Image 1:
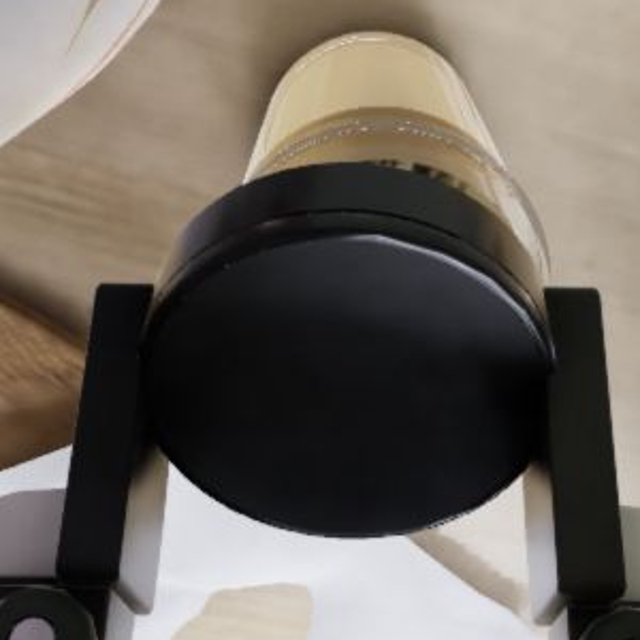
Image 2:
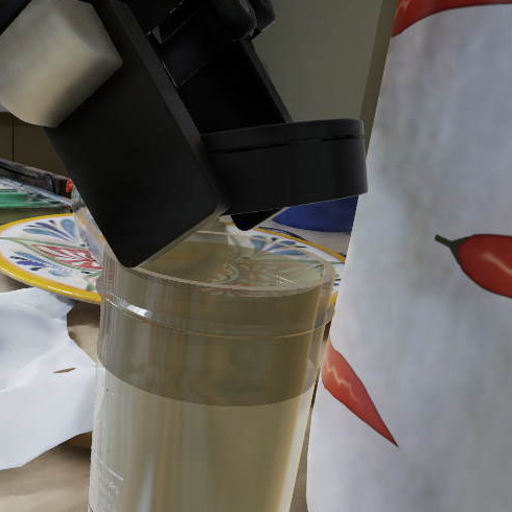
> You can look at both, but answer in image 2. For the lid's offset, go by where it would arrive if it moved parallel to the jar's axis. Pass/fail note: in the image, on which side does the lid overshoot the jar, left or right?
Right
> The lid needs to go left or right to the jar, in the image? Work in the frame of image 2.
Left
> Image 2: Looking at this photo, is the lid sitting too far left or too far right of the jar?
It's sitting too far right.
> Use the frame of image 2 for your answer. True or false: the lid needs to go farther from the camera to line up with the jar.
False
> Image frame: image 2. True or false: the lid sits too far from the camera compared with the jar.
True
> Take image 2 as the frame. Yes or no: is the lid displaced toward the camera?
No
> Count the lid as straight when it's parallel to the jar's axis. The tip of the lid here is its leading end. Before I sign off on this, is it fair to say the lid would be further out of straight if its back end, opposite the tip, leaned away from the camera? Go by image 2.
Yes
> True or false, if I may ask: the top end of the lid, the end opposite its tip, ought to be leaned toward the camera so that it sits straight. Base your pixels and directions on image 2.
True
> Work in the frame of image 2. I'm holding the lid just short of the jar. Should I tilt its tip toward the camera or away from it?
Away from the camera.
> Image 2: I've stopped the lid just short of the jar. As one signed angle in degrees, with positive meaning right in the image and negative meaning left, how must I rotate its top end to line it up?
13°
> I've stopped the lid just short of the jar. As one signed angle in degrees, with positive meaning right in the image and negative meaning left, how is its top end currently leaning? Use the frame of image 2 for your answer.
-13°
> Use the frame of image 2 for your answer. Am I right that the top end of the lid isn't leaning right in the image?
Yes
